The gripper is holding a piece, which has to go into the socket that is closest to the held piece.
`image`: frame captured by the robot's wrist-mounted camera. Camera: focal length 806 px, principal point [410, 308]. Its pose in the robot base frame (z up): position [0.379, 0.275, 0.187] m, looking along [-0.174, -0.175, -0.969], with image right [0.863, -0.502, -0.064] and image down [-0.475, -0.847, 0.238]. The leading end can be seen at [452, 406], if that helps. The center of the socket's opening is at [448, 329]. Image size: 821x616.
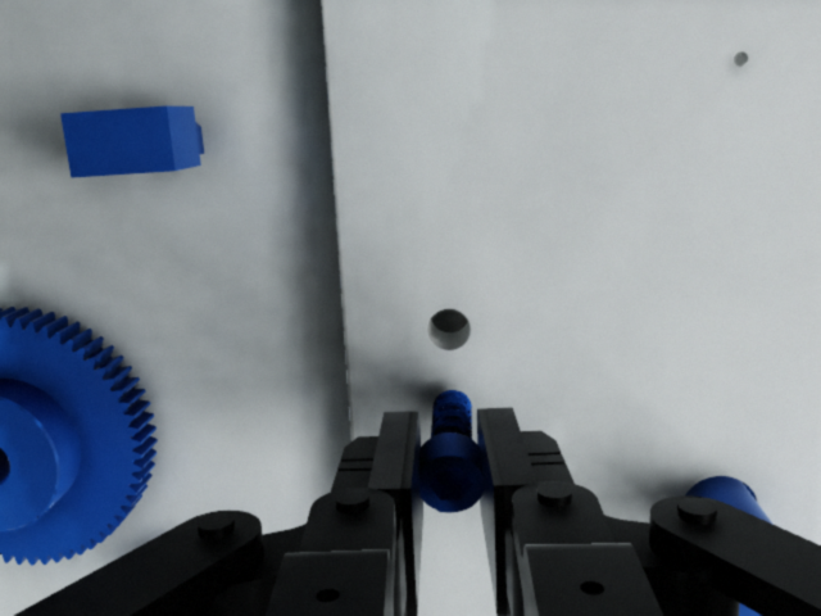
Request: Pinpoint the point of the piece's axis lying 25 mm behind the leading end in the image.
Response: [450, 474]
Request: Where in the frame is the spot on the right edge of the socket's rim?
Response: [469, 330]
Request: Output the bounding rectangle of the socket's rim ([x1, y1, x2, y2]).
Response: [427, 309, 469, 349]
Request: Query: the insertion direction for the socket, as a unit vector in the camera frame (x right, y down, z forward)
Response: [0.06, -0.24, 0.97]
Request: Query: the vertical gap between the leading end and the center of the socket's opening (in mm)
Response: 3.7 mm
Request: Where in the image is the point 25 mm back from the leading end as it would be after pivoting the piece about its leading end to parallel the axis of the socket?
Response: [450, 454]
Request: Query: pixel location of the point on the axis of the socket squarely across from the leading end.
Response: [448, 334]
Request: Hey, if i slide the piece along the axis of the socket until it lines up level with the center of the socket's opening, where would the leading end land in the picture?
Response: [452, 400]
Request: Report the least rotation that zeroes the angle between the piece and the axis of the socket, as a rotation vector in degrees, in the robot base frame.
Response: [-9, 5, 0]
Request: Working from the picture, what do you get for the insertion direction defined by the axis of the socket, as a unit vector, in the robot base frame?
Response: [0.00, 0.00, -1.00]
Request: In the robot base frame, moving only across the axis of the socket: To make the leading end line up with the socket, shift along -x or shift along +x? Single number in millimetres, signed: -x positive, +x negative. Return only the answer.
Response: -7.2
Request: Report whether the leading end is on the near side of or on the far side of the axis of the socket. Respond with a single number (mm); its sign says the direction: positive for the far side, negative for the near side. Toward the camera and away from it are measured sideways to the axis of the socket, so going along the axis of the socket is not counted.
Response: 15.9
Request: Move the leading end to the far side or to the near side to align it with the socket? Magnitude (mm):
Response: near side, 15.9 mm
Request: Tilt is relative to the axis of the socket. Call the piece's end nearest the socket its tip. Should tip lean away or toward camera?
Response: away
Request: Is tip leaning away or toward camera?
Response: toward
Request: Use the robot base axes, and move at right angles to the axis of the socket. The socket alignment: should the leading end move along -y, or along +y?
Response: +y
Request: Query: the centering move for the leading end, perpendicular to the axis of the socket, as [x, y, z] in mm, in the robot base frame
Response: [7.2, 14.3, 0.0]
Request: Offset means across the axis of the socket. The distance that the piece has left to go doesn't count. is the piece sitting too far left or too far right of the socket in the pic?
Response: too far right
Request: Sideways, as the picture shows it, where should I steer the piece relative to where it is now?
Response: Further left
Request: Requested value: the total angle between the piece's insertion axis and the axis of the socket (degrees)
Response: 10°
